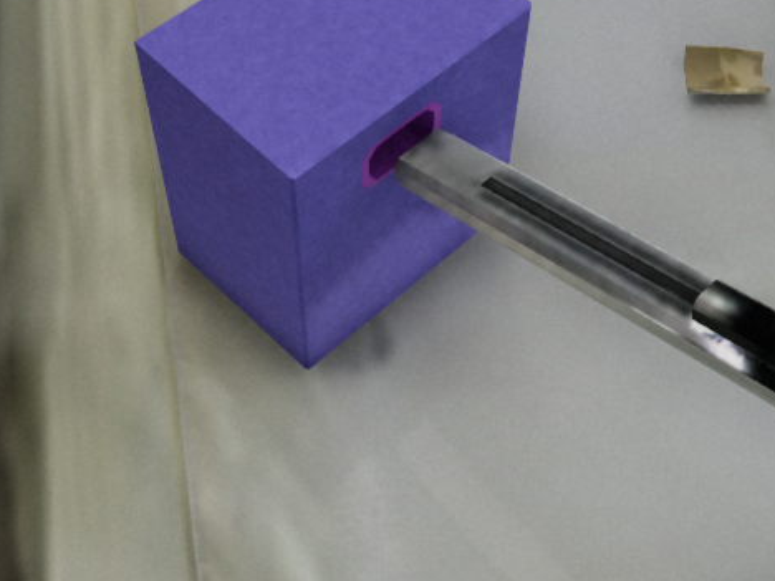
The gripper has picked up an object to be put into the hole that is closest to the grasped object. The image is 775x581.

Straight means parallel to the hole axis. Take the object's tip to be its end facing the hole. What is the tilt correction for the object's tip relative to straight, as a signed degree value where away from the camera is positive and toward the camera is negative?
-14.8°

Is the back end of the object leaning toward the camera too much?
Yes

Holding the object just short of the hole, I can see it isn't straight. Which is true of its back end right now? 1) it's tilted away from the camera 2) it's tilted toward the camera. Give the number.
2

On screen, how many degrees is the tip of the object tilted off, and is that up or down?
8.0°, down

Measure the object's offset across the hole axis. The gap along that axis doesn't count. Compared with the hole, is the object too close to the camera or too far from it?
Too close
